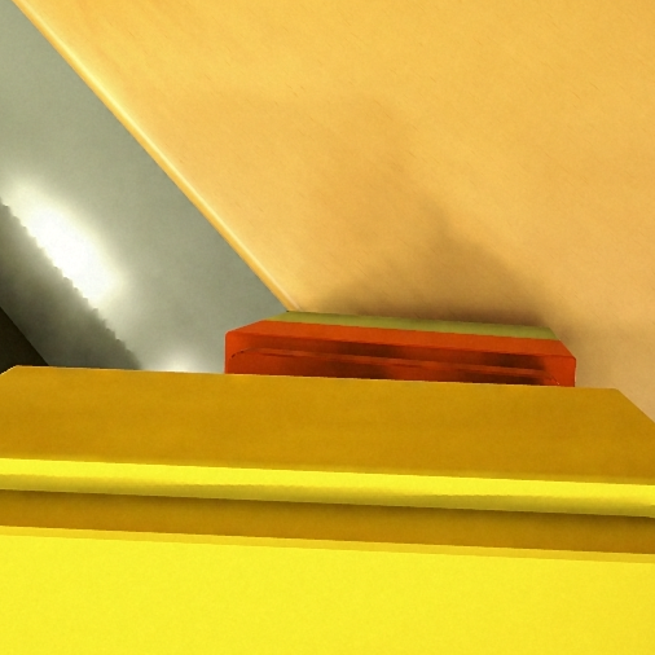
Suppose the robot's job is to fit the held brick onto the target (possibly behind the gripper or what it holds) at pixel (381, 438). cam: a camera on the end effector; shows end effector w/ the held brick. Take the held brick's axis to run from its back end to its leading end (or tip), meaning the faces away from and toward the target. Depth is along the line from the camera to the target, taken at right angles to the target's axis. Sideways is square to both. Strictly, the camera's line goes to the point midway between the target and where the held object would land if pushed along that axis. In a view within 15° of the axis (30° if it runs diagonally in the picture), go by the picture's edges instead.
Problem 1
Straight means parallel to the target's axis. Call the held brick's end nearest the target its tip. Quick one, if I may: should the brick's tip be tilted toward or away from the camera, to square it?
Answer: Away

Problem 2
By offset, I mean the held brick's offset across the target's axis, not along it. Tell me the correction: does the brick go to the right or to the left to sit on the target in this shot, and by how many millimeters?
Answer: To the right, 3.3 millimeters

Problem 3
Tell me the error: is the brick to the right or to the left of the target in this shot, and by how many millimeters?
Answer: To the left, 3.3 millimeters

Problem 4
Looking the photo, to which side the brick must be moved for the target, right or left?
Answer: Right

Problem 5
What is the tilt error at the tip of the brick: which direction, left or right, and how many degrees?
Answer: Left, 14°

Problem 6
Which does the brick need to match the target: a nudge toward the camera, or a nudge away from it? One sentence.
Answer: It needs a nudge away from the camera.

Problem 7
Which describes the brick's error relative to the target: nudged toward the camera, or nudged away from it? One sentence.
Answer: It's nudged toward the camera.
